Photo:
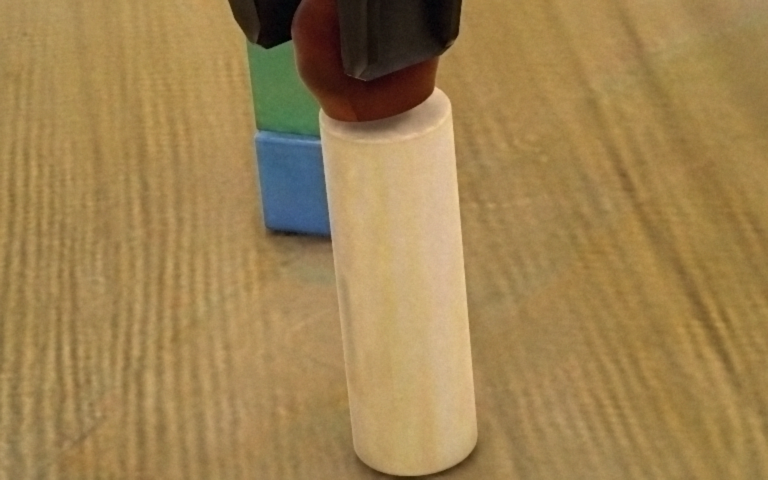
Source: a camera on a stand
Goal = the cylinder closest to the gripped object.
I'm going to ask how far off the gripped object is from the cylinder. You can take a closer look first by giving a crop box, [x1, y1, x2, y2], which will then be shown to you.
[260, 0, 520, 260]
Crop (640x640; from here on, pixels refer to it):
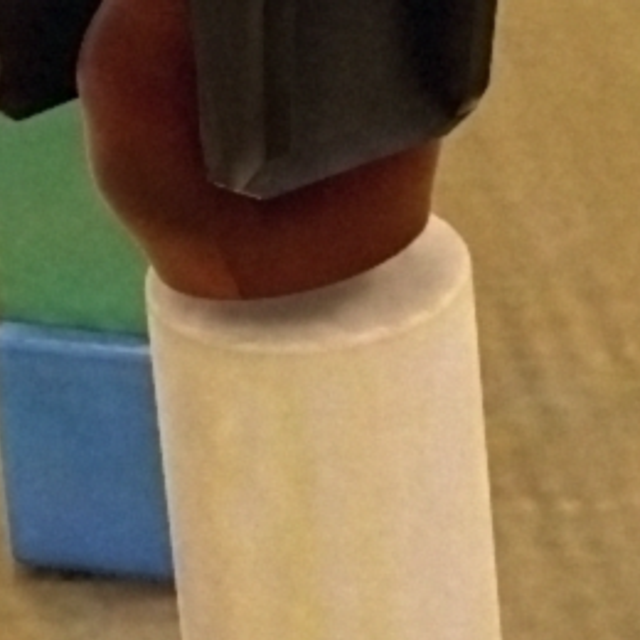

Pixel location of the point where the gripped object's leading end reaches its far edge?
(288, 181)

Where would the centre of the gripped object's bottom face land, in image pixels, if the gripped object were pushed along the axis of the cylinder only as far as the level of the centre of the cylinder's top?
(295, 272)

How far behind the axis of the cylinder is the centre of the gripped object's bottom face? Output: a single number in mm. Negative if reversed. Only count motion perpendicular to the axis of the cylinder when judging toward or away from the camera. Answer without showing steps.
-1.4

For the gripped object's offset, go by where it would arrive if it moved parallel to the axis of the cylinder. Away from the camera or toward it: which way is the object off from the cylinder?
toward

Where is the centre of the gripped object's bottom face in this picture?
(292, 237)

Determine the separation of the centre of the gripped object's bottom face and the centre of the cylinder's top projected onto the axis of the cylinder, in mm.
3.5

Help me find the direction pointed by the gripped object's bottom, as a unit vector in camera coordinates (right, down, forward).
[0.21, 0.88, 0.43]

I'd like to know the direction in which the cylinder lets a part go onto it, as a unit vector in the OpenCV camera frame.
[0.08, 0.86, 0.50]

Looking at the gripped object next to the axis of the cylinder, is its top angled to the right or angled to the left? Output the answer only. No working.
Left

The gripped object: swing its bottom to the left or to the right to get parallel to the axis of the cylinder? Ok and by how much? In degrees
7° left

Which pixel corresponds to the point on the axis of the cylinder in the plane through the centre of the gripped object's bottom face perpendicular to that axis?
(303, 229)

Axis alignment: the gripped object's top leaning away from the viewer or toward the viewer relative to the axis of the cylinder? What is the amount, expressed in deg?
4° away

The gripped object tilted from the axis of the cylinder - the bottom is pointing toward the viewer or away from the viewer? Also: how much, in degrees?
4° toward

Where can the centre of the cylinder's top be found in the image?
(306, 264)

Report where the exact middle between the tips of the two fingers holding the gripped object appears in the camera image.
(221, 132)
